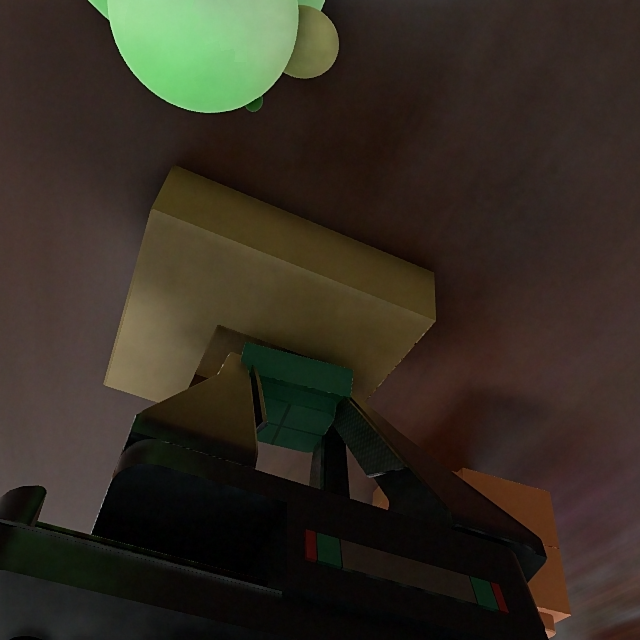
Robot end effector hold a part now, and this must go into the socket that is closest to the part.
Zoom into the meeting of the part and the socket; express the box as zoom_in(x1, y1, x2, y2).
zoom_in(100, 200, 480, 580)
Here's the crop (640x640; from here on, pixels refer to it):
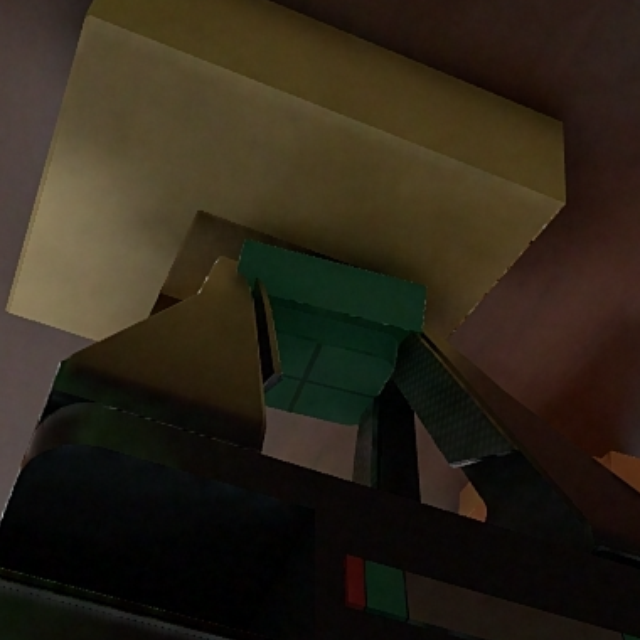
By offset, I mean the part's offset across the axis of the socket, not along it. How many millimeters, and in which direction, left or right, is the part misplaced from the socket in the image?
9.0 mm, right
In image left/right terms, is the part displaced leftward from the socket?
No
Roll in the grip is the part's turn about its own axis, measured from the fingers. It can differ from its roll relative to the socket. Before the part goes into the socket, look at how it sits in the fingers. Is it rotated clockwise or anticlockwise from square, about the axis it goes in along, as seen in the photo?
It's rotated anticlockwise from square.
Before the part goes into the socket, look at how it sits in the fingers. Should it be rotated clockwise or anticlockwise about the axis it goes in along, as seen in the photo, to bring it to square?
It should be rotated clockwise.
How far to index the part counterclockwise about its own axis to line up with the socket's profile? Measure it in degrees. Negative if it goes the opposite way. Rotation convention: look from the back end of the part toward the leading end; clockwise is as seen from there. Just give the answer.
-8
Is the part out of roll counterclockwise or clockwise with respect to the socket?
counterclockwise
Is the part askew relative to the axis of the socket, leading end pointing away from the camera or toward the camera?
toward
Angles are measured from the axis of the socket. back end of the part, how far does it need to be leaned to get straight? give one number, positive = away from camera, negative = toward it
-5°
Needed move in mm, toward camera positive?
-4.0 mm
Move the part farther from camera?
Yes
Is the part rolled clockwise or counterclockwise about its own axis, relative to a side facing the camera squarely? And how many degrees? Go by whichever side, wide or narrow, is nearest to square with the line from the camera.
7 deg clockwise
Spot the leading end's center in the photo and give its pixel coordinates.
(316, 310)
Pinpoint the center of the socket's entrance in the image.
(266, 305)
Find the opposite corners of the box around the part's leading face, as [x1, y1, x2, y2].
[217, 238, 427, 371]
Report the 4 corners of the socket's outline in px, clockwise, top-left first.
(197, 209), (400, 282), (323, 385), (144, 325)
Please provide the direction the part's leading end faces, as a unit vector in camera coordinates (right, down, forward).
[0.13, -0.77, 0.63]
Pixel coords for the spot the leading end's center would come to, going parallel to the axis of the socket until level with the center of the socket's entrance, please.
(318, 301)
